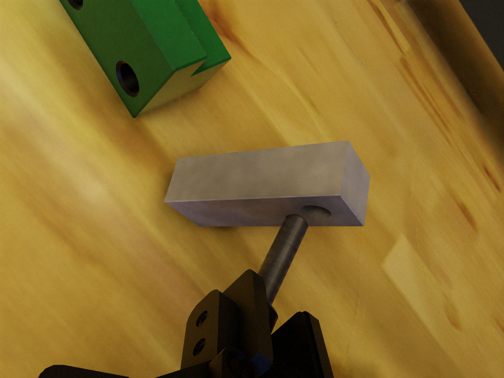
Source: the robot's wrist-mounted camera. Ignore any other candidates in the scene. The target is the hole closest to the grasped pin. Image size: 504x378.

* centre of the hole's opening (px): (315, 212)
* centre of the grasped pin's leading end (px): (298, 219)
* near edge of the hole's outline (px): (317, 205)
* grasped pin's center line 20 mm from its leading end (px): (278, 259)
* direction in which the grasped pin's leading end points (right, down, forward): [0.43, -0.74, 0.51]
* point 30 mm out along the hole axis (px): (303, 282)
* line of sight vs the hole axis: 67°
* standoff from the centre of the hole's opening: 4.9 mm
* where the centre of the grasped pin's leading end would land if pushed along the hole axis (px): (300, 208)
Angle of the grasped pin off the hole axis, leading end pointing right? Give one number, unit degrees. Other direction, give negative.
+13
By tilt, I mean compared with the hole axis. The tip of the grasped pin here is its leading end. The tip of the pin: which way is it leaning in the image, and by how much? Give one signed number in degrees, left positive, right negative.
-13°
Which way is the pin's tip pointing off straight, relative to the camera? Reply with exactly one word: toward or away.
away
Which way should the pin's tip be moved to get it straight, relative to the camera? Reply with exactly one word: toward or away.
toward
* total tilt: 16°
